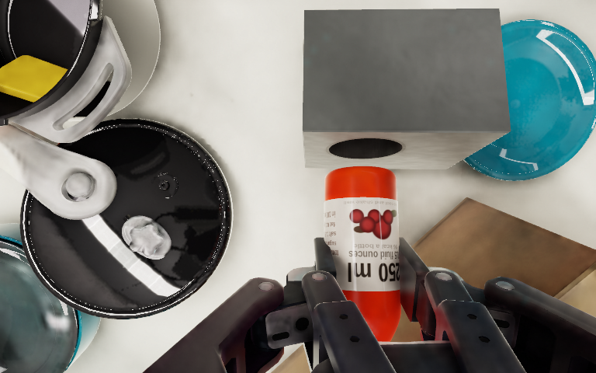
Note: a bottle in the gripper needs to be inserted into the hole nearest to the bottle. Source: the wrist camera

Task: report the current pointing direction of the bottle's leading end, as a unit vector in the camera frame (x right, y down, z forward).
[0.01, -0.98, 0.18]

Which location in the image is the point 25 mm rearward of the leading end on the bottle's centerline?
(360, 224)

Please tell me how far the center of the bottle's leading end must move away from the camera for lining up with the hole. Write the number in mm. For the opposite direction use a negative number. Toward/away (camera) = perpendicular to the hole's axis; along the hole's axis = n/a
-0.1

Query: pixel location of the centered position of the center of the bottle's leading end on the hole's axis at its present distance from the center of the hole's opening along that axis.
(365, 172)

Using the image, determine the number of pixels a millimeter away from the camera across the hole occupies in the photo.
0.6

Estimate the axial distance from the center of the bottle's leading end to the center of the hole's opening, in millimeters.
11.2

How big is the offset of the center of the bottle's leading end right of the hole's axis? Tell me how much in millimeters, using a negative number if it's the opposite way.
-2.6

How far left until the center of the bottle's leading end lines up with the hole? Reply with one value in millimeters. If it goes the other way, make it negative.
-2.6

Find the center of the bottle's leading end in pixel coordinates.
(359, 172)

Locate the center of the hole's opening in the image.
(364, 149)

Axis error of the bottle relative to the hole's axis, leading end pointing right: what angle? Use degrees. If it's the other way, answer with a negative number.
0

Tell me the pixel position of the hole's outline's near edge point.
(365, 138)
